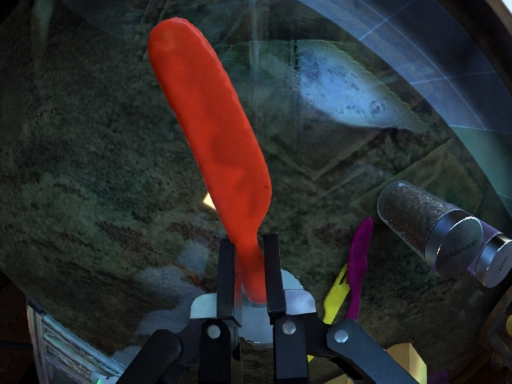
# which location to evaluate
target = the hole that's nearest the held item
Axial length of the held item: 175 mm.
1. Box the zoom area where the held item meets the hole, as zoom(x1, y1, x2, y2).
zoom(220, 230, 320, 330)
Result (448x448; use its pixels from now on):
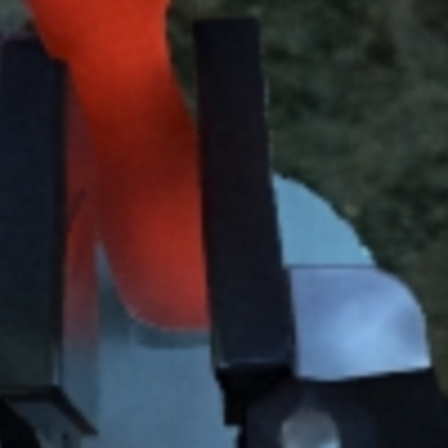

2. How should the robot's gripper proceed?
Swing the held item's rear end 2° nearer to the camera, pivoting on its leading end. Shift the held item 1.0 mm further from the camera. Then guide it straight in.

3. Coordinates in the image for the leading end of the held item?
(196, 325)

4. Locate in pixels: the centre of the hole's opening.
(197, 326)

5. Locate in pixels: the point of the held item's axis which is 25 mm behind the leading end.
(179, 271)

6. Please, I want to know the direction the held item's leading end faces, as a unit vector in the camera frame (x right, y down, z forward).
[0.13, 0.70, 0.71]

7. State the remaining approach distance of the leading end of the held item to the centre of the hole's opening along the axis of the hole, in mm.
Unclear from this far: roughly 0 to 17 mm. A closer look would settle it.

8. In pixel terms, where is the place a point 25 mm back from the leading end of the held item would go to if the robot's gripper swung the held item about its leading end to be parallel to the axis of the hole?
(177, 278)

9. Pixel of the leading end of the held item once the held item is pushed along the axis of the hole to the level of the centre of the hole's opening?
(199, 331)
